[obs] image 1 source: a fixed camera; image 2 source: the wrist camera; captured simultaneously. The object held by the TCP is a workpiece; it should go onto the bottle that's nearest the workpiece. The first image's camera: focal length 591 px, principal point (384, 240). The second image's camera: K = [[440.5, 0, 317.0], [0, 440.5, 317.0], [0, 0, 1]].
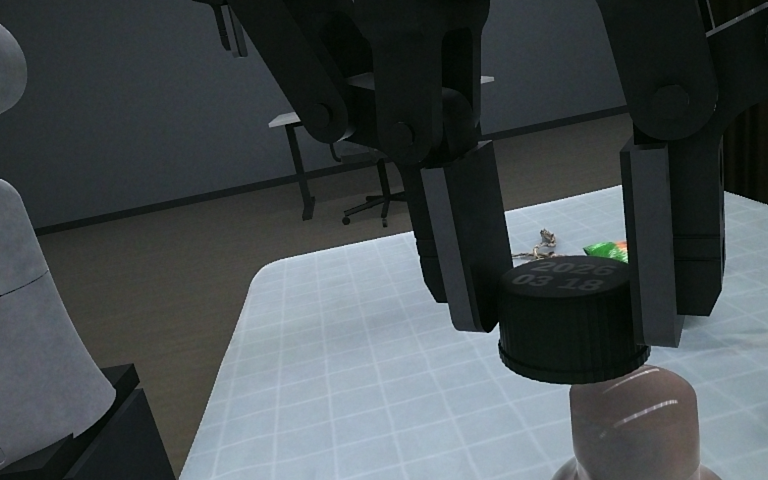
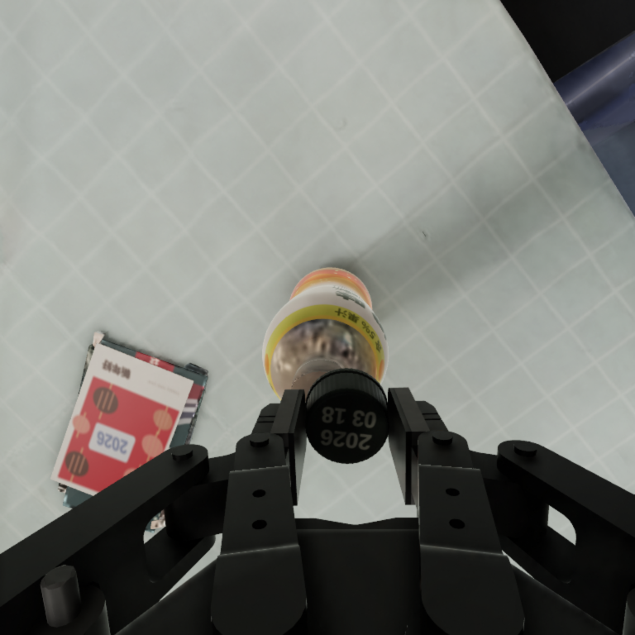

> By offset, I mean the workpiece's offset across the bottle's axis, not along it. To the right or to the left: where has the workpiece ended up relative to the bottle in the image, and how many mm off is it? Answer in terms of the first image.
To the left, 10.7 mm
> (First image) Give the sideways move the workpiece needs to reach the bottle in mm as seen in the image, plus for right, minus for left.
+10.7 mm
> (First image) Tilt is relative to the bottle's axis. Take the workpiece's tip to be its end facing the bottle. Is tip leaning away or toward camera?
toward
